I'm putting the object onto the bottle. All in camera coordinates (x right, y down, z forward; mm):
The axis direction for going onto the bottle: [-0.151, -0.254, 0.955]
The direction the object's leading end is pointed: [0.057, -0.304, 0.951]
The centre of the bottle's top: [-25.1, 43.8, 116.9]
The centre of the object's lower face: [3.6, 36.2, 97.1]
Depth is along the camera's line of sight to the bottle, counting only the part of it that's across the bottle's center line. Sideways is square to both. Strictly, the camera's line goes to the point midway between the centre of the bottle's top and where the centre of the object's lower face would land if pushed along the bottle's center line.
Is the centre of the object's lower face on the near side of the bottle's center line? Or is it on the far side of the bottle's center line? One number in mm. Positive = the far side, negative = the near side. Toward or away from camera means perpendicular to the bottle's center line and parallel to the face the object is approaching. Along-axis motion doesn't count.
-11.0
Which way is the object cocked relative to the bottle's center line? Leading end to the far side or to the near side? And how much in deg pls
2 degrees to the near side
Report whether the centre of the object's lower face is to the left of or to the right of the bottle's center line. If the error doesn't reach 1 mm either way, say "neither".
right
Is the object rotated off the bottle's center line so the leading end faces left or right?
right
